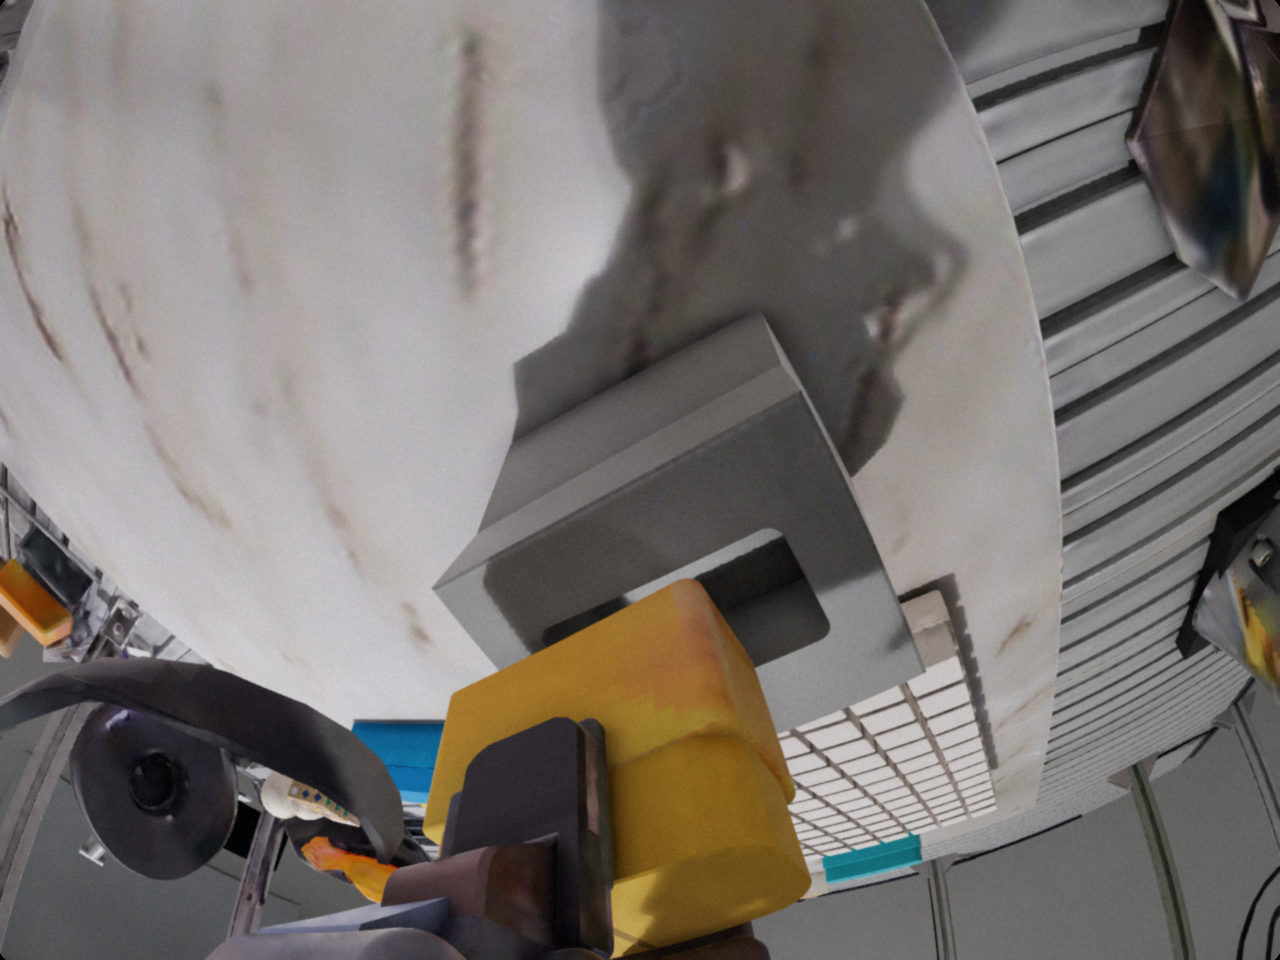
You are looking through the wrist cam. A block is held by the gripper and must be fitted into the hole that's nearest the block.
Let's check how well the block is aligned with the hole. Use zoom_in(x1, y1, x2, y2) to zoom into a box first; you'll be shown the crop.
zoom_in(280, 340, 900, 960)
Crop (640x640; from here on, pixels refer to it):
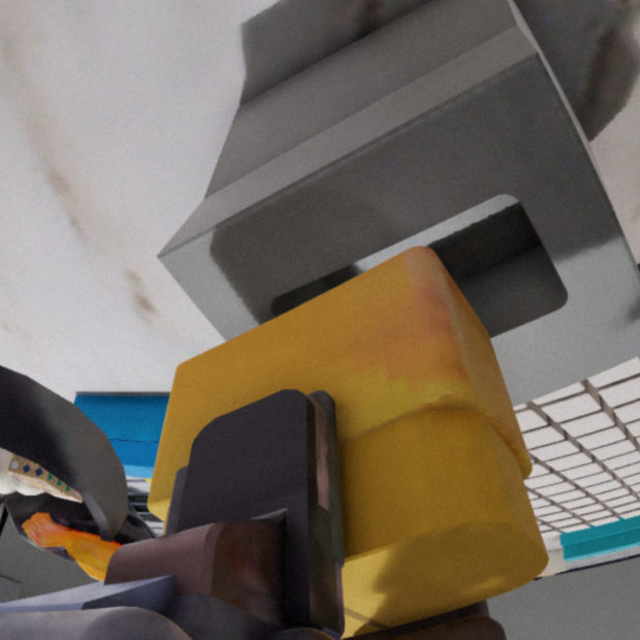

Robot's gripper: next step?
Tilt the block's tail end 12° left, pivoting on its leading end. Shift the block 16.8 mm right and 5.0 mm to the near side. Then guide it straight in.
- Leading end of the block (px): (329, 359)
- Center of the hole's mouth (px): (415, 306)
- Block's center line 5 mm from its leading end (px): (329, 376)
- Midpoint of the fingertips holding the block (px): (332, 477)
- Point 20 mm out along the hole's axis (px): (409, 364)
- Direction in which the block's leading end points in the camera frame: [-0.08, -0.38, 0.92]
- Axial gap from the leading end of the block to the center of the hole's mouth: 18.0 mm
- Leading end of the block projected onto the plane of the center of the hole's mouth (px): (343, 309)
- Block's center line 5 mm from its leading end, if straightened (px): (324, 375)
